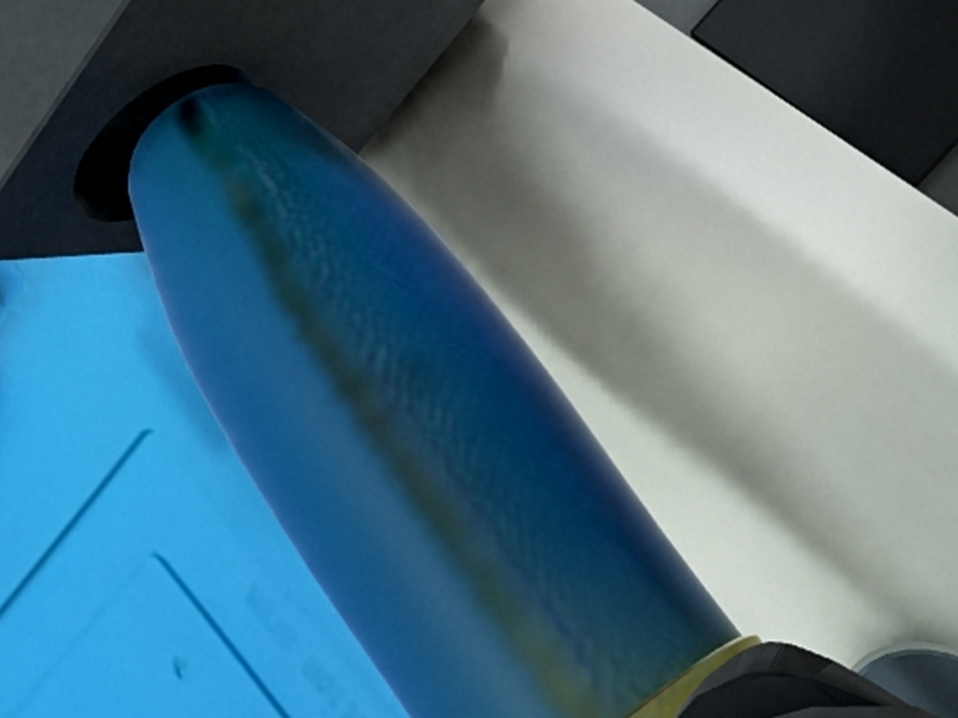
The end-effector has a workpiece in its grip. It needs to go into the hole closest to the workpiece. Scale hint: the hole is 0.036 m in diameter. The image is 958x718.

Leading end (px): (205, 147)
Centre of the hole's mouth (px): (169, 146)
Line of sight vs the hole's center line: 60°
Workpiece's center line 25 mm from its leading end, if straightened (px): (292, 253)
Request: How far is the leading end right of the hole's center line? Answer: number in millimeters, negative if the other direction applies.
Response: 4.6
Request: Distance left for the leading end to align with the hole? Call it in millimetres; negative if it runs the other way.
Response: 4.6
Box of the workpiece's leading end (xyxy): [125, 78, 278, 210]
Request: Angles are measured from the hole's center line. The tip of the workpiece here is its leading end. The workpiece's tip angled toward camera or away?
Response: away
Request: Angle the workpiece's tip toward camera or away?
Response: toward
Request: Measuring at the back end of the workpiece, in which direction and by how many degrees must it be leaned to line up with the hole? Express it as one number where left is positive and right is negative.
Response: -3°
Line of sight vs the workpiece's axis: 48°
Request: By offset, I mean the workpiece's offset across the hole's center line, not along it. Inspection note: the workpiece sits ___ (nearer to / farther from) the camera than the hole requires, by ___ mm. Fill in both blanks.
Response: Farther from, 1.8 mm
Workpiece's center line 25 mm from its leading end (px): (274, 245)
